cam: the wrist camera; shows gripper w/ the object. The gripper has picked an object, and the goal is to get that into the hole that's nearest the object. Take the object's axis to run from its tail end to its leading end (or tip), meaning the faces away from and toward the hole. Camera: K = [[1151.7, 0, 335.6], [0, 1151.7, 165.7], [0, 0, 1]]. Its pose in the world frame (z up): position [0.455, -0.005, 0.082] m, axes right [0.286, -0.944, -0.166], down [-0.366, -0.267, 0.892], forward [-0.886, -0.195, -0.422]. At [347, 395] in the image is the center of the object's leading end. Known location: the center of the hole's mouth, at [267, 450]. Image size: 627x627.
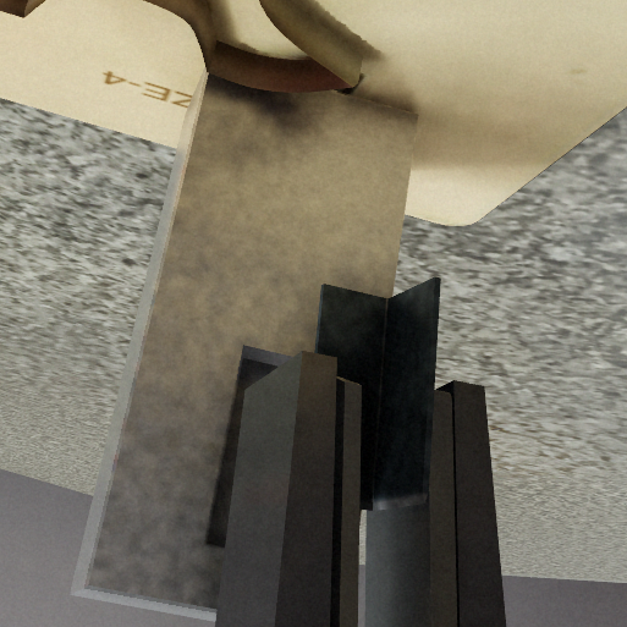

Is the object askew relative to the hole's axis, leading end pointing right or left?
left
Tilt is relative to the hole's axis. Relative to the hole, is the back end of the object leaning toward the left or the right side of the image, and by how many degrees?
Toward the right side, 9.5 degrees
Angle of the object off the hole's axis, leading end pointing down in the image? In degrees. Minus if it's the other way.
-1.4
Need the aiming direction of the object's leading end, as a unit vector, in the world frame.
[-0.99, 0.17, 0.00]
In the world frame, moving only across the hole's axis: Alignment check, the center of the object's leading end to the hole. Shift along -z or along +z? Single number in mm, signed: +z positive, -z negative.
1
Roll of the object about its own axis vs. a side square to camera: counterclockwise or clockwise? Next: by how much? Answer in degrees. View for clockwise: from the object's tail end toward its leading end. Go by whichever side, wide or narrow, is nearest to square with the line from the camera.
clockwise, 26.4 deg
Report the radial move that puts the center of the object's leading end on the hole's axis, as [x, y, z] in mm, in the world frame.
[0.0, 0.9, 1.4]
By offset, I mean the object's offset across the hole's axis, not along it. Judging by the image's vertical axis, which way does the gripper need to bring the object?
Down
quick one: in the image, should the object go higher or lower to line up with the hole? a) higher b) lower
b
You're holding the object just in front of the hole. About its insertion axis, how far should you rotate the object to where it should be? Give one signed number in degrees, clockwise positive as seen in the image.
+4.2°
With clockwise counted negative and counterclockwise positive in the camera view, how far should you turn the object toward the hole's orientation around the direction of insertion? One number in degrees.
-4.2°
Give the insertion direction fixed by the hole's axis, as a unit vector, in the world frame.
[-1.00, 0.00, 0.00]
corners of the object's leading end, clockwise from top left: [321, 285], [390, 301], [374, 511], [299, 500]
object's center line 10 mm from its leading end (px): [388, 381]
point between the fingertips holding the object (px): [363, 395]
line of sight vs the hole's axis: 15.8 deg
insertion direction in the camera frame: [-0.29, 0.37, 0.89]
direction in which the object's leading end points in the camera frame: [-0.44, 0.32, 0.84]
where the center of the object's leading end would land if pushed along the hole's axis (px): [275, 441]
